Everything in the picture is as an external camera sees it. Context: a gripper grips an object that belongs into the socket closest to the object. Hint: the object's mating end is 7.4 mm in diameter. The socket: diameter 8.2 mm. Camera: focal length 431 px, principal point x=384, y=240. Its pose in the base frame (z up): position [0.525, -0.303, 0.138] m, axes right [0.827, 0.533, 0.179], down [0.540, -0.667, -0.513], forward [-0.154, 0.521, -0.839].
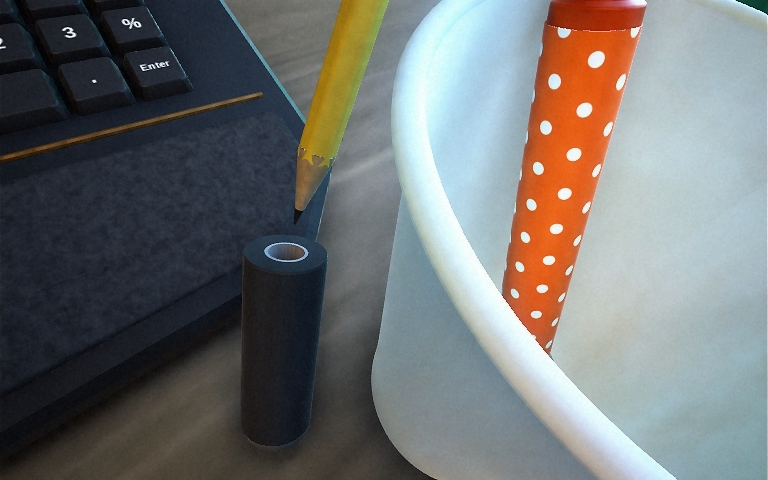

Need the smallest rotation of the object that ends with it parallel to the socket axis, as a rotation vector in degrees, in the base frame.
[1, -11, 7]
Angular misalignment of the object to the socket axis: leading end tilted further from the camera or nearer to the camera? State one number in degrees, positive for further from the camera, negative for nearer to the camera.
6
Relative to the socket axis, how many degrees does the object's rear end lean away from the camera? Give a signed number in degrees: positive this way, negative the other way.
-6
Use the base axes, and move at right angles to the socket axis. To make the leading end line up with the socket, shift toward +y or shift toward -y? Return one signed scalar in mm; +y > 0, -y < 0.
0.7
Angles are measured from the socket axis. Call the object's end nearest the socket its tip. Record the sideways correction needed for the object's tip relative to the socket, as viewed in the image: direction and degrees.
Right, 12°
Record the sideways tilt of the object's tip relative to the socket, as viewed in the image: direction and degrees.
Left, 12°
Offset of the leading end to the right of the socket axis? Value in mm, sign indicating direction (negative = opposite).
1.3
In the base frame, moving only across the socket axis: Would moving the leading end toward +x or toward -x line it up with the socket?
-x
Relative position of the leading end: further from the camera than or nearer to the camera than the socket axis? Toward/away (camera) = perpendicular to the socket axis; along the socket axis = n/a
Nearer
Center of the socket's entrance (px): x=286, y=251
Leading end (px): x=294, y=224
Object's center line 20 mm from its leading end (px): x=321, y=138
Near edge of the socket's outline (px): x=285, y=260
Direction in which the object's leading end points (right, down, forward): [-0.36, 0.82, 0.45]
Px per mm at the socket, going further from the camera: 2.0
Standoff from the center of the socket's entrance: 7.9 mm
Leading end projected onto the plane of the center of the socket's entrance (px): x=292, y=256
